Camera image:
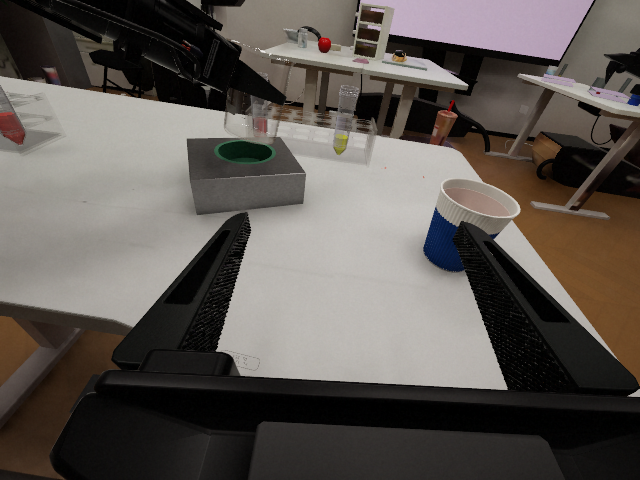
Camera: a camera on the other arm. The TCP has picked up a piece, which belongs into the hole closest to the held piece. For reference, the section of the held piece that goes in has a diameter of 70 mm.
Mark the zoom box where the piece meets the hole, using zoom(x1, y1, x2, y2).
zoom(170, 20, 340, 190)
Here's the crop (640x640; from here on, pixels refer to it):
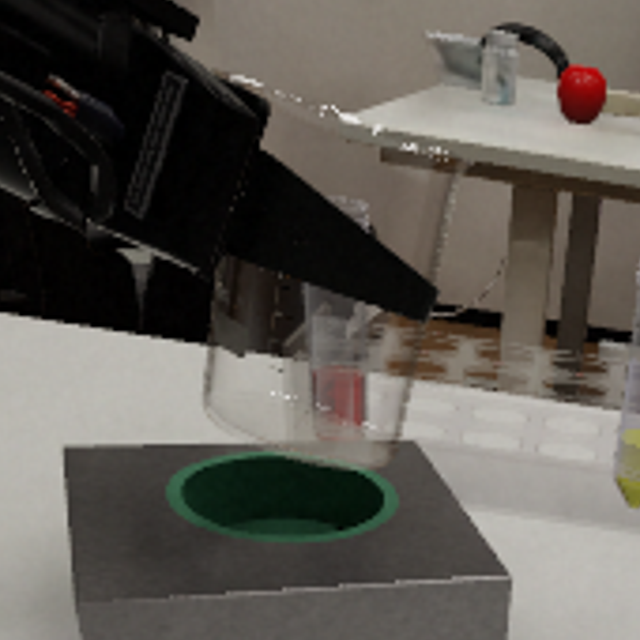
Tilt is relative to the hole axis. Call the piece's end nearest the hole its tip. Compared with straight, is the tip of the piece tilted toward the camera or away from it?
The tip is tilted 4.0° toward the camera.
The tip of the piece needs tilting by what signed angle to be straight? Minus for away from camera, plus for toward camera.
-4.0°
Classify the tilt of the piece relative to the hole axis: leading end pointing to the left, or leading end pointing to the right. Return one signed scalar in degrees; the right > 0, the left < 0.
-11.9
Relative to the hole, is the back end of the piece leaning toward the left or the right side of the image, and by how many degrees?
Toward the right side, 11.9 degrees
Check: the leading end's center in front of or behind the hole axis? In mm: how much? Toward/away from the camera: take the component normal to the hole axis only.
Can't tell exactly from this view: somewhere between 1 mm in front and 14 mm behind. I'd look again from closer, or from another side.
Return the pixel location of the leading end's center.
[300, 435]
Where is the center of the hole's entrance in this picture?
[284, 493]
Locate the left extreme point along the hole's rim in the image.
[179, 490]
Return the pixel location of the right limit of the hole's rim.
[384, 496]
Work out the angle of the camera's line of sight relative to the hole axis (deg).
67.2
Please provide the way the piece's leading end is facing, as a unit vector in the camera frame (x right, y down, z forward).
[-0.30, 0.80, 0.52]
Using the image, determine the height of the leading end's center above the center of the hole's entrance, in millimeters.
21
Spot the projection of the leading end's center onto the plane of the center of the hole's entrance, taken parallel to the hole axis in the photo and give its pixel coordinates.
[303, 489]
